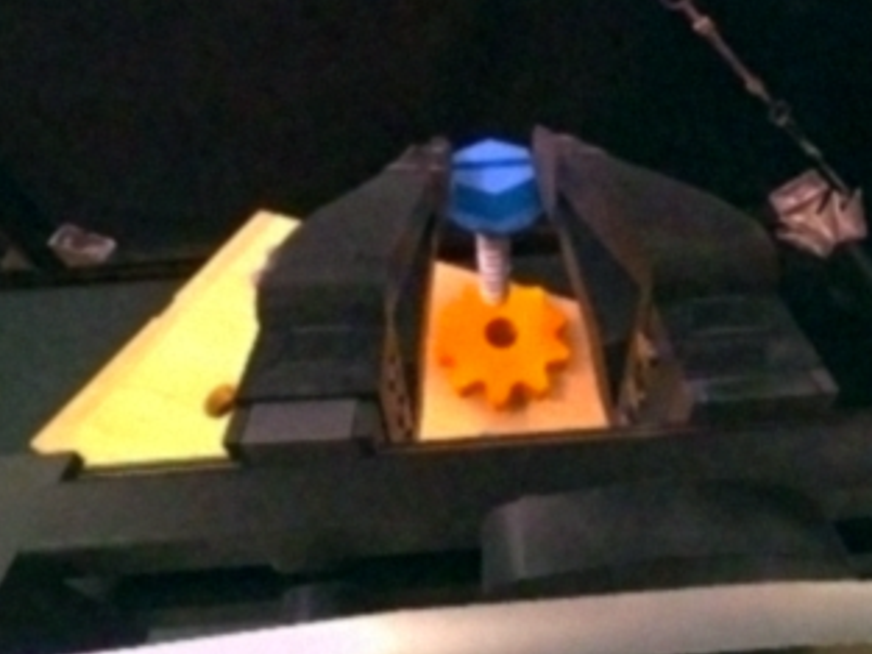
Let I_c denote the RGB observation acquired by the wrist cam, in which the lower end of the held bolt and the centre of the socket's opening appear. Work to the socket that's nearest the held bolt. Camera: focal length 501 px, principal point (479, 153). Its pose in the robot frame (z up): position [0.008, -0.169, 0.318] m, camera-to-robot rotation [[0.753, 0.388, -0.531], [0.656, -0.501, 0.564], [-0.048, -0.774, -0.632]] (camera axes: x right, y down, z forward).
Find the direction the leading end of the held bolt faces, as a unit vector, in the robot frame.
[0.04, -0.07, -1.00]
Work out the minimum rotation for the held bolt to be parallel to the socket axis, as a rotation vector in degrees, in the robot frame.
[4, 2, 0]
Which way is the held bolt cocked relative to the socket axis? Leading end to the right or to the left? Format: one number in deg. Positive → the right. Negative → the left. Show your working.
Leading end at (495, 295)
50 mm back along its center line: (493, 187)
If it were straight, that would be at (490, 196)
The difference has a component of 2.7 px to the right
At about 3.28 px/mm, that's 2.7 / 3.28 = 0.8 mm
Its back end leans asin(0.8 / 50) = 1° that way, so its leading end points to the left
=> -1
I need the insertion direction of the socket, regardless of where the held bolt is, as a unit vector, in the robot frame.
[0.00, 0.00, -1.00]
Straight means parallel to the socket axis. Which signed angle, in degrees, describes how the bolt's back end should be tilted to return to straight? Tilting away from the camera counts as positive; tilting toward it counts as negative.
-5°
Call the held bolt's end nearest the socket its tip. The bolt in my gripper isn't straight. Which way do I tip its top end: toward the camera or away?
Toward the camera.
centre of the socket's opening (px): (501, 332)
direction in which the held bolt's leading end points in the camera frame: [0.03, 0.82, 0.57]
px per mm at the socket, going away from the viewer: 2.3
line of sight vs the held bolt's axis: 40 deg
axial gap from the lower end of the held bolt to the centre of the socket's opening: 25.1 mm
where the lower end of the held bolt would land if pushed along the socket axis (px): (496, 332)
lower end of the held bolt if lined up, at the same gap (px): (500, 294)
